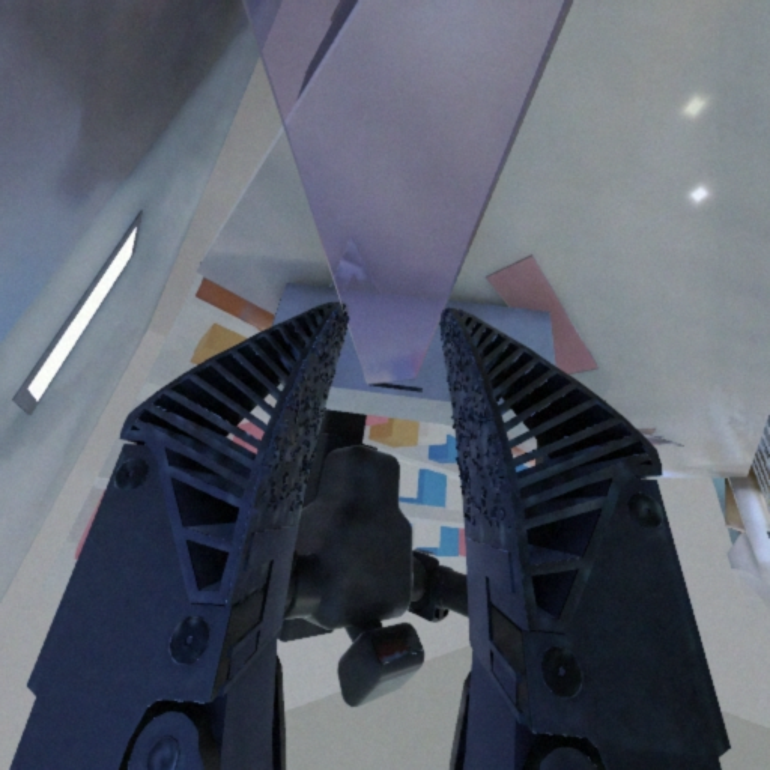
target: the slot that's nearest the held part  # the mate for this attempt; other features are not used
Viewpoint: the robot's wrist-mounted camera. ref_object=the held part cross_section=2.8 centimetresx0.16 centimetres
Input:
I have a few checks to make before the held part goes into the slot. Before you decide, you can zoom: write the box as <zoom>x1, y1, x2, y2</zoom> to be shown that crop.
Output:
<zoom>290, 190, 540, 440</zoom>
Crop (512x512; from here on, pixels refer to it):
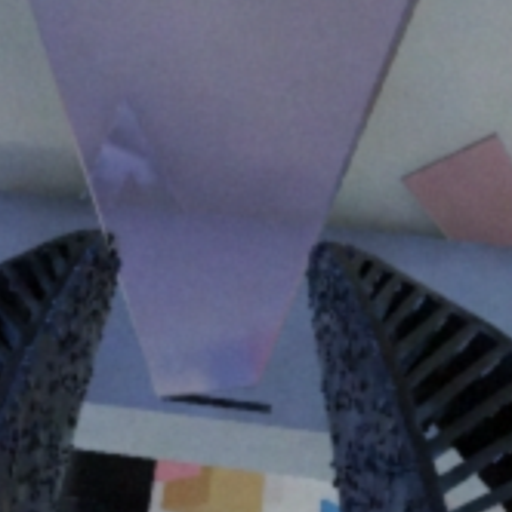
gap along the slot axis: 11.4 mm
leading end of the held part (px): (206, 391)

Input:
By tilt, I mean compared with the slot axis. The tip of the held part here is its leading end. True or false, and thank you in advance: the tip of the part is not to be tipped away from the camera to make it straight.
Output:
True
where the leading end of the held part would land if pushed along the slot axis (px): (205, 406)
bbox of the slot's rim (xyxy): [167, 392, 263, 412]

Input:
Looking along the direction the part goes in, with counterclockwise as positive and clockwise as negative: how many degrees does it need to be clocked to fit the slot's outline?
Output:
-15°

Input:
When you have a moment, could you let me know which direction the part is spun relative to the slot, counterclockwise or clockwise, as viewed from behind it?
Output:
Counterclockwise
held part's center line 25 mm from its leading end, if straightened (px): (209, 350)
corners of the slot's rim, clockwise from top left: (169, 392), (263, 404), (262, 412), (167, 400)
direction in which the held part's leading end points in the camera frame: [0.01, 0.21, 0.98]

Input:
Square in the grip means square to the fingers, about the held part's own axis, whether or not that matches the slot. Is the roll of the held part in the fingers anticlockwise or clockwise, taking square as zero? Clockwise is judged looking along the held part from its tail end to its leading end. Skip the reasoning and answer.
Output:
anticlockwise
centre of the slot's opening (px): (215, 402)

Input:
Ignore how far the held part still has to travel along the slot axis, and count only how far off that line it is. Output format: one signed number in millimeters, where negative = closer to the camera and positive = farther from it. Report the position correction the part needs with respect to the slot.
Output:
1.6

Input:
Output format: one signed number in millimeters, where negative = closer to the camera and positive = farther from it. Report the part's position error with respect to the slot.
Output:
-1.6
